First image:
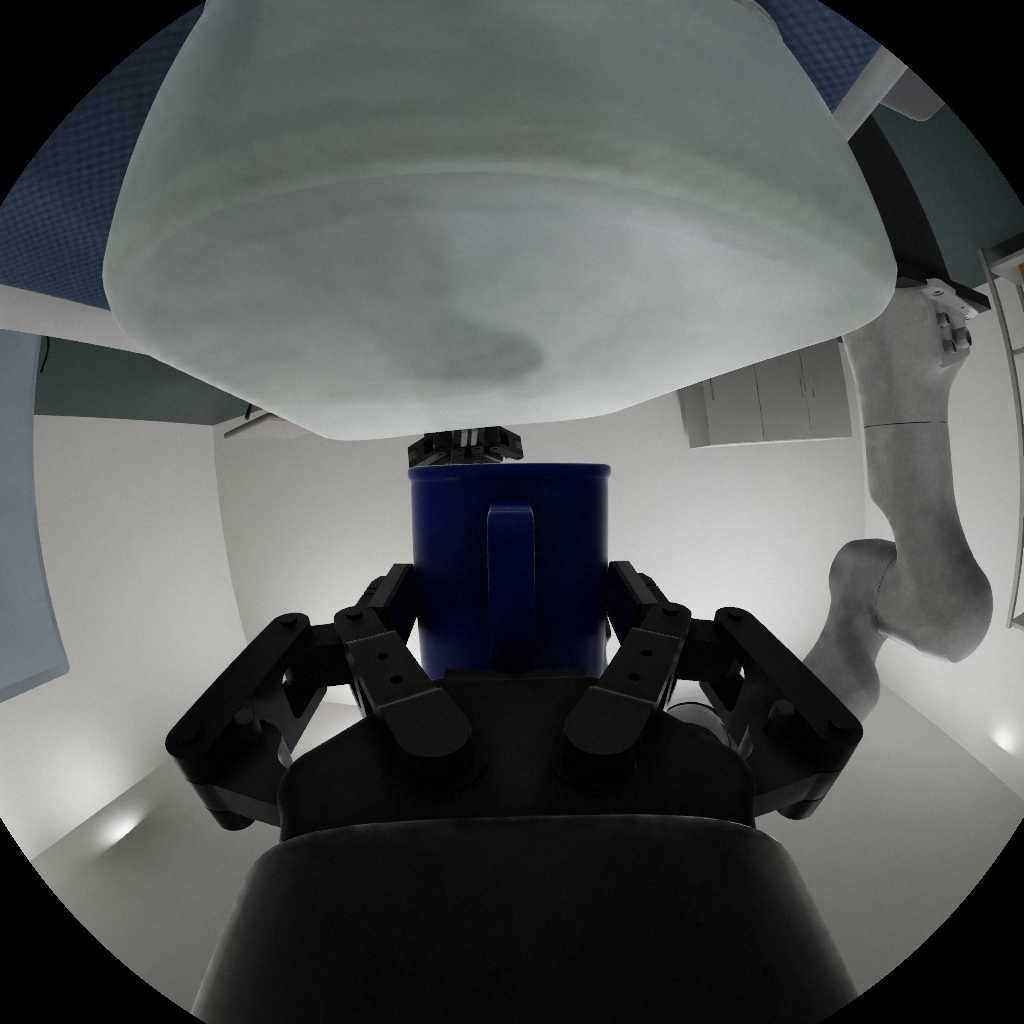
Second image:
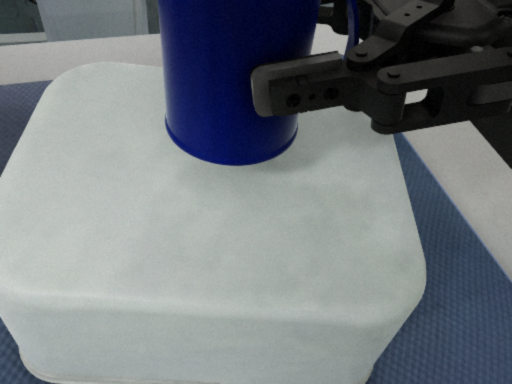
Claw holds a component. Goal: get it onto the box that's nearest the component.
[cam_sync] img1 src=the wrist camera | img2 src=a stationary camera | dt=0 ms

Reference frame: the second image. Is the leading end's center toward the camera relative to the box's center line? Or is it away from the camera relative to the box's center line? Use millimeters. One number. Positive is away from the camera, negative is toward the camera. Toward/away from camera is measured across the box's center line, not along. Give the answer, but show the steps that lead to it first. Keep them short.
The second image: leading end at x=232, y=122, box at x=216, y=161
The first image: leading end at x=509, y=465, box at x=504, y=390
Let g be the gap along the axis, d the offset away from the second image's camera, and s the offset to the right in the second image
s ≈ 7.1 mm
In the second image it looks 21.9 mm out along the axis: 0.68 g + 0.73 d - 0.01 s = 21.9
In the first image it looks 27.2 mm out along the axis: 0.98 g - 0.04 d - 0.2 s = 27.2
Solving: g = 29.3 mm, d = 2.8 mm
So: 2.8
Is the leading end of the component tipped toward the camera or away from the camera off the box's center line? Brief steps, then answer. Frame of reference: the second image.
If it were straight, the component would be seen about 48° from end-on
It's seen about 53° from end-on
Its tail end leans 53 - 48 = 5° away from the camera, so its leading end points toward the camera
So: toward
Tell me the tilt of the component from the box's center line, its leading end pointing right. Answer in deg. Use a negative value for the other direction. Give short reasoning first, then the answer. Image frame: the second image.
Leading end at x=232, y=122
50 mm back along its center line: x=237, y=37
If it were straight, that would be at x=239, y=42
The difference has a component of 2.7 px left
At about 2.12 px/mm, that's 2.7 / 2.12 = 1.3 mm
Its tail end leans asin(1.3 / 50) = 1° that way, so its leading end points right
So: 1
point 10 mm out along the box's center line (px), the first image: x=507, y=415
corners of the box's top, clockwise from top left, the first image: x=40, y=310, x=925, y=316, x=597, y=419, x=339, y=445
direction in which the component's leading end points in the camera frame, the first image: [-0.01, -1.00, -0.10]
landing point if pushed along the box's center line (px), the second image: x=228, y=159
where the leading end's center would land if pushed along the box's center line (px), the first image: x=500, y=386
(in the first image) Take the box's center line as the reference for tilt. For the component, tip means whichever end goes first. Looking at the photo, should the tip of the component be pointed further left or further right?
It should be pointed further left.
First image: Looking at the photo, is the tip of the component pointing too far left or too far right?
It's pointing too far right.
